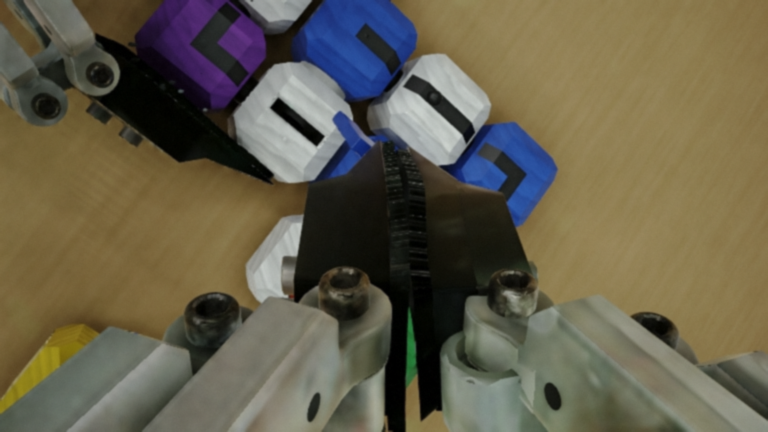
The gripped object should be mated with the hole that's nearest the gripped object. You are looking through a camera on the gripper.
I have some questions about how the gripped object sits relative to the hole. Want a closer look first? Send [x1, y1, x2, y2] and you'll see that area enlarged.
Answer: [240, 80, 410, 250]
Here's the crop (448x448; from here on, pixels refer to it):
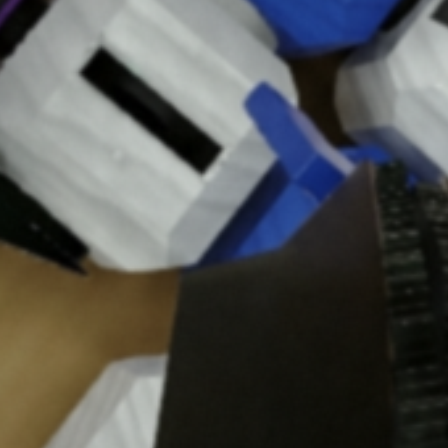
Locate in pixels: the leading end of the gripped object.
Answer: (310, 137)
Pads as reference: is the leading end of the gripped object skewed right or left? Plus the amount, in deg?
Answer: left, 15°
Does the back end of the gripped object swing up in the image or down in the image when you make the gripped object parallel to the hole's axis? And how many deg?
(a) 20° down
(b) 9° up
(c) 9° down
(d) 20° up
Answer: d
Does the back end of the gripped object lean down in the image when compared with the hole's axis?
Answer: yes
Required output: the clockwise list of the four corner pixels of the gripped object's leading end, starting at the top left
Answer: (256, 76), (376, 177), (361, 194), (240, 94)
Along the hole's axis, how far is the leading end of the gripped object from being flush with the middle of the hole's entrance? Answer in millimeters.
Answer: Hard to tell when looking along the axis: roughly 28 to 48 mm. A look from the side would help.
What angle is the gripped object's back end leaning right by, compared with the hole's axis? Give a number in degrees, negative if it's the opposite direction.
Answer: -2
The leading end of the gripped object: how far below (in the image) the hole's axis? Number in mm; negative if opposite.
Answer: 3.8
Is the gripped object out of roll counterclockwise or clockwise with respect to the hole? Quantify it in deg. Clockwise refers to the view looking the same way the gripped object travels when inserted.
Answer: counterclockwise, 2°
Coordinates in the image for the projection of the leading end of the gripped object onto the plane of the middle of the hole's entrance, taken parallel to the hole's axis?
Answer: (226, 148)
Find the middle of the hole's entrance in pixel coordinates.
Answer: (152, 111)
